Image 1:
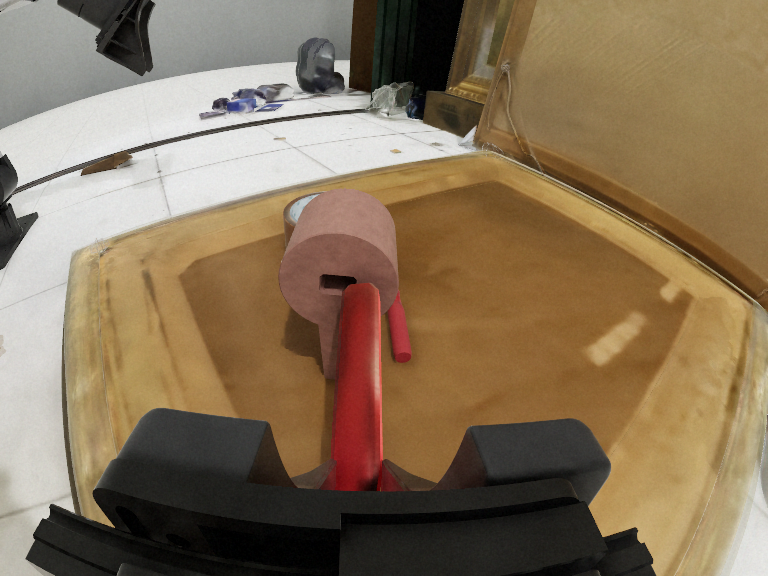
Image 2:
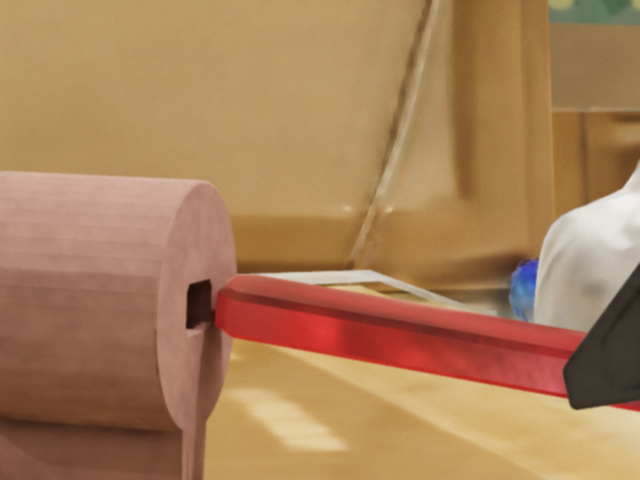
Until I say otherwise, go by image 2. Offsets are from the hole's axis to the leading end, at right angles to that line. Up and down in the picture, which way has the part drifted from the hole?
Up
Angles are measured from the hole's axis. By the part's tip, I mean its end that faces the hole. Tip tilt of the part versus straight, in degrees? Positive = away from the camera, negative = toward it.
-2°
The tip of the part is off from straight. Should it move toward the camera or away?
away
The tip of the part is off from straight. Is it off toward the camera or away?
toward
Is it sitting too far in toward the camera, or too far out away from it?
Too far out away from it
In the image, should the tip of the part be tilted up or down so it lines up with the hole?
down
